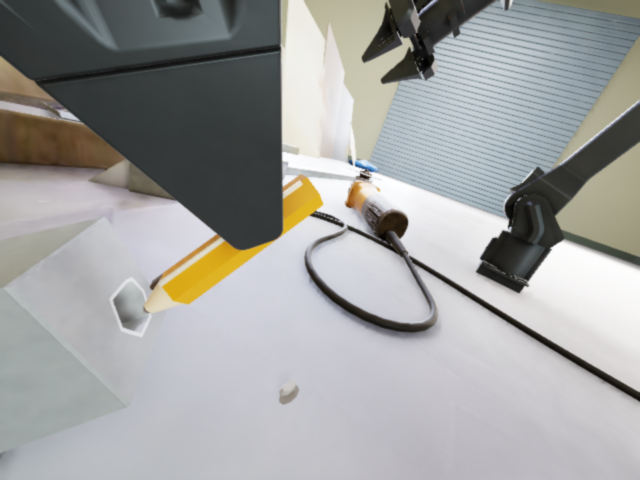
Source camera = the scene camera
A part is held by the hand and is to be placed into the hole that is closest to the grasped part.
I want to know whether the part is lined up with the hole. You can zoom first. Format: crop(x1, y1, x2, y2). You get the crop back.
crop(50, 140, 330, 420)
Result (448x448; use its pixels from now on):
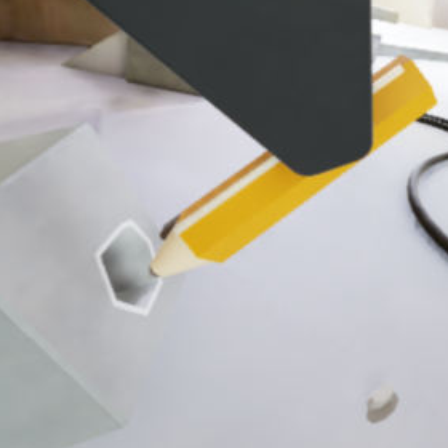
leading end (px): (145,278)
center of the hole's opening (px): (132,267)
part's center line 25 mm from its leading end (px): (282,179)
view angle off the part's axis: 57°
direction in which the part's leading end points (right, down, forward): [-0.80, 0.60, -0.08]
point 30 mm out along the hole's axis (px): (318,213)
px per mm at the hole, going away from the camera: 4.0
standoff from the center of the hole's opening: 4 mm
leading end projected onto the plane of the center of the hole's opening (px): (117,286)
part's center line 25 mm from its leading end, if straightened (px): (311,229)
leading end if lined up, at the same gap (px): (158,259)
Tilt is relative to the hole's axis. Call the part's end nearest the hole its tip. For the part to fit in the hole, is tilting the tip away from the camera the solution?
No
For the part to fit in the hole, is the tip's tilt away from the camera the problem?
Yes
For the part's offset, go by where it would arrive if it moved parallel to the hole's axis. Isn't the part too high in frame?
No
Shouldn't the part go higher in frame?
Yes
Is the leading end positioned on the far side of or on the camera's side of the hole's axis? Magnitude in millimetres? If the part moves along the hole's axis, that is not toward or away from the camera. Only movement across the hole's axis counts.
camera's side, 5 mm
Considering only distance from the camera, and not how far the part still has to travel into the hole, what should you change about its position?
Move it farther from the camera
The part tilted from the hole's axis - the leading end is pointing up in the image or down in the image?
down
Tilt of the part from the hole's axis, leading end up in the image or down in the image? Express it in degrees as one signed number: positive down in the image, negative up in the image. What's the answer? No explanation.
21
